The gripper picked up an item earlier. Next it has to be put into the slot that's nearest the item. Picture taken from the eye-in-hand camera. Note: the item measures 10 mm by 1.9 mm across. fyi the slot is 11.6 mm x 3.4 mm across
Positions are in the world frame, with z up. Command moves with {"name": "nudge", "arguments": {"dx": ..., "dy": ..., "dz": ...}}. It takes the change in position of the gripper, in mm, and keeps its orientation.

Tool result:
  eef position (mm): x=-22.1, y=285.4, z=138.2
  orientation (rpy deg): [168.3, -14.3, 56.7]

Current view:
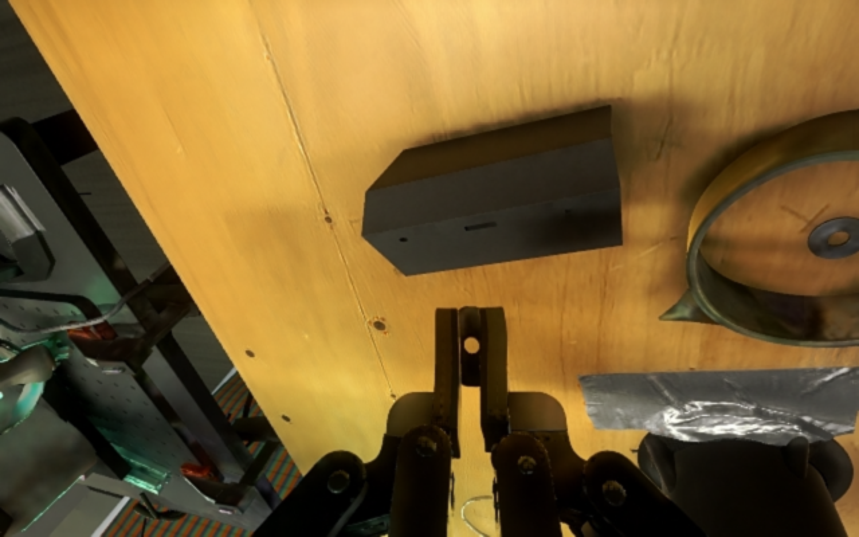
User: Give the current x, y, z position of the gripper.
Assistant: x=-22.1, y=285.4, z=138.2
